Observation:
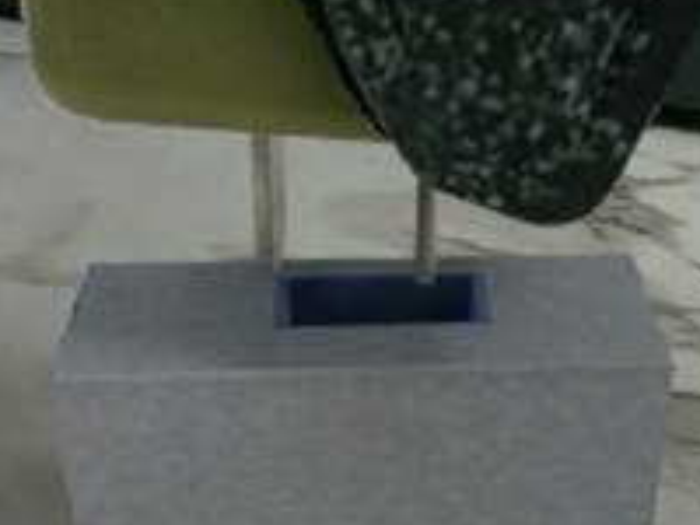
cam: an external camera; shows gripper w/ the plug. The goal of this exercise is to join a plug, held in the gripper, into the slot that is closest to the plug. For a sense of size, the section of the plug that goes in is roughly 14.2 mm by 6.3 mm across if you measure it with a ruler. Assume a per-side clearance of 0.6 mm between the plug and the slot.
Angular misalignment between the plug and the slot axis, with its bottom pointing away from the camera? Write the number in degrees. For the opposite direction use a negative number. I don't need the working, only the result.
-0.8

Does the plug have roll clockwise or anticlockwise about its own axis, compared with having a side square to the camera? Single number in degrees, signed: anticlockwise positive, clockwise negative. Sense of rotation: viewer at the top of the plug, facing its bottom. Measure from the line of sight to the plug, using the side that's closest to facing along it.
-7.7

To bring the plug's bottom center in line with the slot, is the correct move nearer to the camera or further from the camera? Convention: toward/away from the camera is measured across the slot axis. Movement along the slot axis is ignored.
Nearer

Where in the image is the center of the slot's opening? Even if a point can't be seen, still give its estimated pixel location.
(381, 299)

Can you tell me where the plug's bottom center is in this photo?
(348, 269)

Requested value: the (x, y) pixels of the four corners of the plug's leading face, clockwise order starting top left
(269, 248), (436, 261), (431, 292), (256, 278)

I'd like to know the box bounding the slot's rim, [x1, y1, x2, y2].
[284, 275, 479, 326]

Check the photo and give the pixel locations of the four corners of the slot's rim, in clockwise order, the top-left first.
(288, 278), (471, 275), (479, 321), (284, 326)

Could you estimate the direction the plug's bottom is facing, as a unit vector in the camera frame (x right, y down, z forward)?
[-0.07, 0.85, 0.53]

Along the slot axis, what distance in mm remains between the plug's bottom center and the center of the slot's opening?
1.6 mm

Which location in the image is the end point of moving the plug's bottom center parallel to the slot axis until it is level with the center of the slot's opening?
(349, 286)
